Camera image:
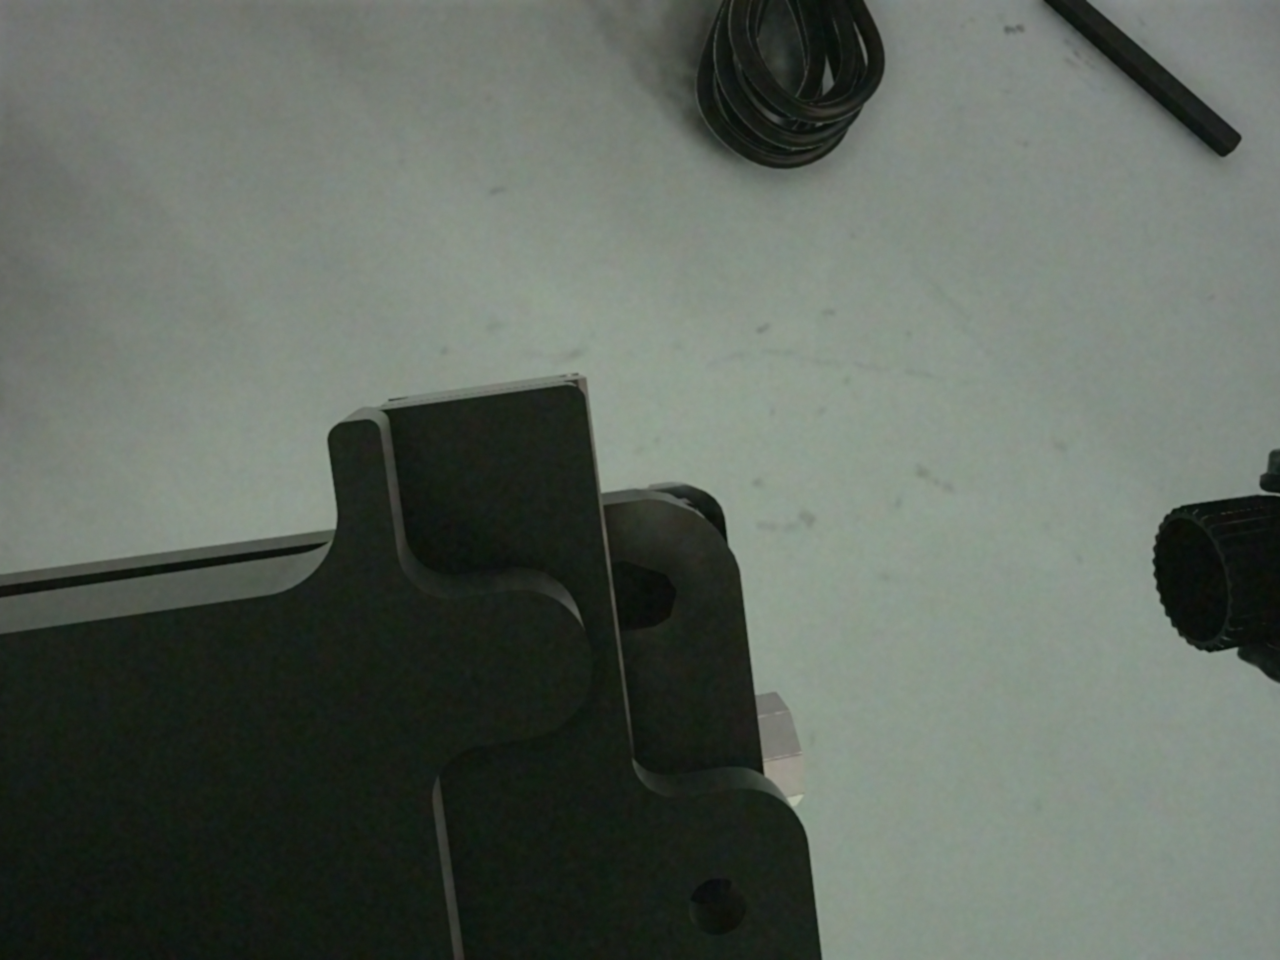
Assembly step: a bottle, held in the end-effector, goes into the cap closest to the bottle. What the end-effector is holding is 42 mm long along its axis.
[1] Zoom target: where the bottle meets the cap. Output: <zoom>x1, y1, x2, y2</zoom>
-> <zoom>510, 190, 1280, 960</zoom>
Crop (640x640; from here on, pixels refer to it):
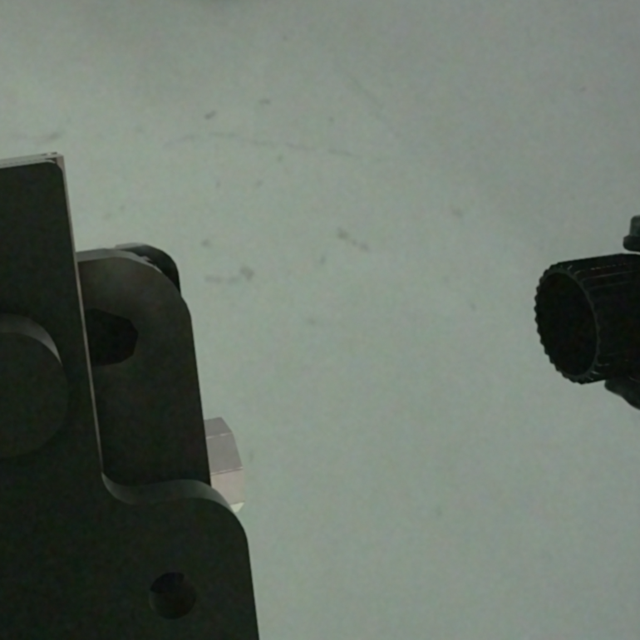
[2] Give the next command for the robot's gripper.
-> Shift the bottle 9.4 mm toward the top of the picture and 7.4 mm nearer to the camera. Then push it straight in.
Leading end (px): (229, 464)
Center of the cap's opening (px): (565, 324)
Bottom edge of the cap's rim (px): (578, 375)
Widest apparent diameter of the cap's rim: 105 px
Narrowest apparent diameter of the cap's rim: 55 px
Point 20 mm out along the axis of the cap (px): (422, 350)
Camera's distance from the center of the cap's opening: 17.1 cm
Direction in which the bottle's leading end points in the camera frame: [0.97, -0.16, 0.19]
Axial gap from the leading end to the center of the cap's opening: 45.4 mm
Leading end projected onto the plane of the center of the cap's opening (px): (554, 400)
